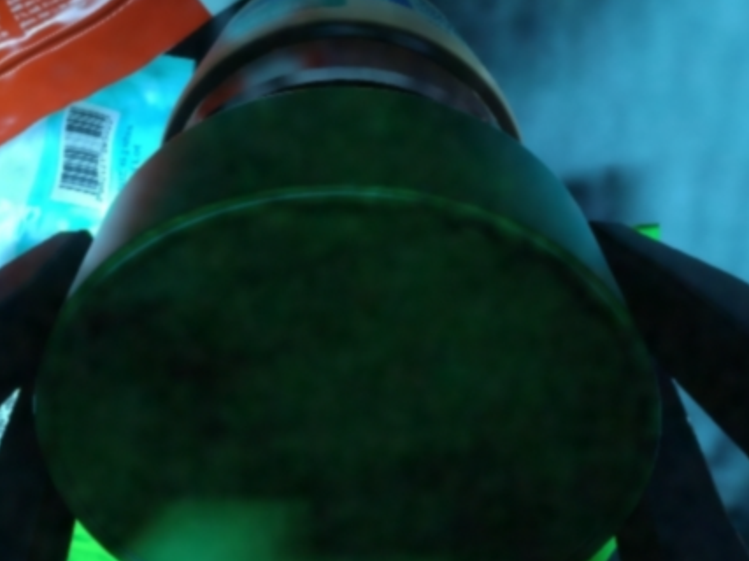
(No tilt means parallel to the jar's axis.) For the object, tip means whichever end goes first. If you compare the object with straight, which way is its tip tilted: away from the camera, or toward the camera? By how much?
Toward the camera, 7 degrees
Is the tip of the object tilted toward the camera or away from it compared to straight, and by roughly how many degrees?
Toward the camera, 7°
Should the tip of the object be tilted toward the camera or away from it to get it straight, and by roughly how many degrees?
Away from the camera, 7°
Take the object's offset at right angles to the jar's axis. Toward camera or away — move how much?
0.6 mm toward the camera.
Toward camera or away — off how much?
0.6 mm away from the camera.
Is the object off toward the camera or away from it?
away
